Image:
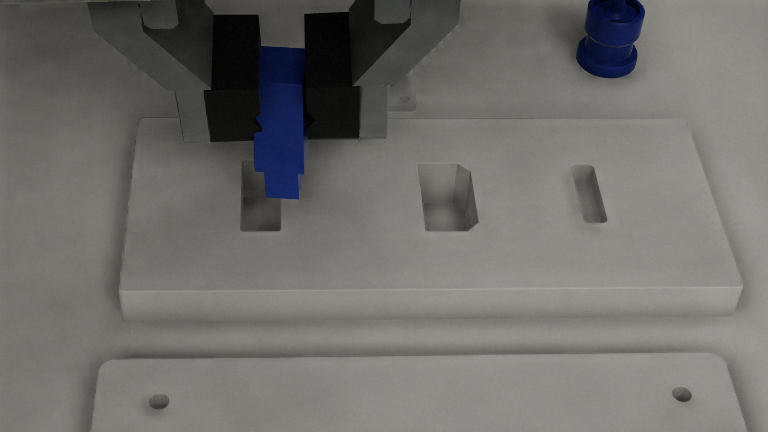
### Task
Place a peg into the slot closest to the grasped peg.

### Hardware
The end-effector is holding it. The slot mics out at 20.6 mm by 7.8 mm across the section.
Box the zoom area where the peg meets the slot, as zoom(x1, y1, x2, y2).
zoom(120, 0, 420, 300)
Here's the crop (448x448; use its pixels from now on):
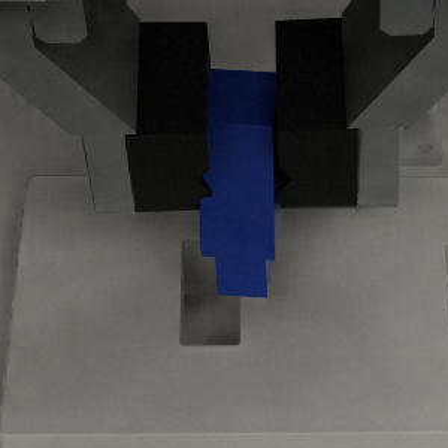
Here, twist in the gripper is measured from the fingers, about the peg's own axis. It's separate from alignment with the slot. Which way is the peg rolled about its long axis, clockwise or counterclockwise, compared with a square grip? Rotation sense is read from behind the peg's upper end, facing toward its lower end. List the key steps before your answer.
Across its lower end, its midline runs from [226, 243] to [274, 246]
Square in the fingers, that would run from [226, 245] to [275, 244]
So it's rolled about 7° clockwise
Answer: clockwise
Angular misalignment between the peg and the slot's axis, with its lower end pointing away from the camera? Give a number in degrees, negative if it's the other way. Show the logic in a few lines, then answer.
Lower end at [250, 245]
20 mm back along its center line: [243, 134]
If it were straight, that would be at [251, 123]
The difference has a component of 10.0 px towards the camera
At about 5.09 px/mm, that's 10.0 / 5.09 = 2.0 mm
Its upper end leans asin(2.0 / 20) = 6° that way, so its lower end points away from the camera
Answer: 6
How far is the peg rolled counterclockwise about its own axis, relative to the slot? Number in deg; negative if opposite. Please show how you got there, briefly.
Across its lower end, its midline runs from [226, 243] to [274, 246]
Matched to the slot, that would run from [226, 246] to [275, 244]
So it's rolled about 7° clockwise
Answer: -7
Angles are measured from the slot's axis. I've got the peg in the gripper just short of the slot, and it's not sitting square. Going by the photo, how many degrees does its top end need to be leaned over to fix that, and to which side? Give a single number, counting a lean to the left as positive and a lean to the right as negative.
-3°
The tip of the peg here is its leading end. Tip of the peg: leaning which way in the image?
Right
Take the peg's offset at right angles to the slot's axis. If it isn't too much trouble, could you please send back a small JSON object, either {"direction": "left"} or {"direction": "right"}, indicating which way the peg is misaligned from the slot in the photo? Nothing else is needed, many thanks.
{"direction": "right"}
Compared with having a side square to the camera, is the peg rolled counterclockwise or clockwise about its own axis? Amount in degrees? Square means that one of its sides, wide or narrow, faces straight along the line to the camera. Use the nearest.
clockwise, 9°
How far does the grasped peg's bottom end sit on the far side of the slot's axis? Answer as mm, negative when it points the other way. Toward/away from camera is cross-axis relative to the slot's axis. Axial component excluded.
0.4
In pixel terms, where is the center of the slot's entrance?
[210, 290]
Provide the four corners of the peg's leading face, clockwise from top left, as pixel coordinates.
[234, 194], [281, 197], [267, 298], [217, 295]
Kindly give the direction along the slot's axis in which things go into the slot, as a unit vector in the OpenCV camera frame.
[-0.05, 0.72, 0.69]
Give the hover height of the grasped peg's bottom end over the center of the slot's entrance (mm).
7.5 mm
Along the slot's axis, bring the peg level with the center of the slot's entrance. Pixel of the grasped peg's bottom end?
[250, 287]
